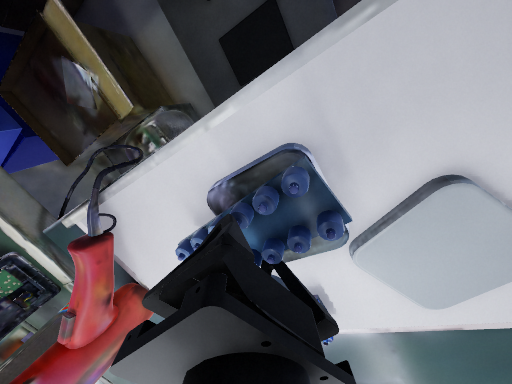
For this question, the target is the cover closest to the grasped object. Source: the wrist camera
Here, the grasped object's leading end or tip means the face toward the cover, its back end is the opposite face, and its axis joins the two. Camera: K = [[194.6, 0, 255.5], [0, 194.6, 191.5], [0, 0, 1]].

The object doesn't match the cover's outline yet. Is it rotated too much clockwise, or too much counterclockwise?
It's rotated too much counterclockwise.
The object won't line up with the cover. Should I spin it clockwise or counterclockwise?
Spin it 8° clockwise.
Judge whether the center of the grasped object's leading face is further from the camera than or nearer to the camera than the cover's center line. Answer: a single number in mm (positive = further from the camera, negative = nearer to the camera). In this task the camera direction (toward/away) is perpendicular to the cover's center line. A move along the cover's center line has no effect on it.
+10.2
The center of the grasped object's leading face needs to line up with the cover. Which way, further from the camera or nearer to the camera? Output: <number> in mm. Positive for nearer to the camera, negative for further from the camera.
+10.2
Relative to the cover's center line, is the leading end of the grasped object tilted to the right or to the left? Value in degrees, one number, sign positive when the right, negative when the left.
+2
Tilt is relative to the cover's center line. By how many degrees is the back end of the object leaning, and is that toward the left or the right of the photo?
2°, toward the left.
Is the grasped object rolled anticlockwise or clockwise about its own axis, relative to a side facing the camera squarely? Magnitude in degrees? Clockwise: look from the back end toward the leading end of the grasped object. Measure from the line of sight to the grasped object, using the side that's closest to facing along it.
Clockwise, 29°
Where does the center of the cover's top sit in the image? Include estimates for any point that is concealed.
(274, 219)
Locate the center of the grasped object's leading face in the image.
(250, 231)
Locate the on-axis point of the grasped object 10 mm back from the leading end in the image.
(247, 237)
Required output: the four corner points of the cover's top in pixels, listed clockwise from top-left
(198, 195), (300, 139), (356, 244), (257, 271)
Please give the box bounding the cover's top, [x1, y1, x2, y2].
[198, 139, 356, 271]
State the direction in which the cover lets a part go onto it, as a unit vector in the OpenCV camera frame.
[0.22, -0.46, 0.86]
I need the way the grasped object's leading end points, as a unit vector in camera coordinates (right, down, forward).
[0.26, -0.46, 0.85]
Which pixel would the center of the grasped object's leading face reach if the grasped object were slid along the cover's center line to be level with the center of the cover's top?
(254, 221)
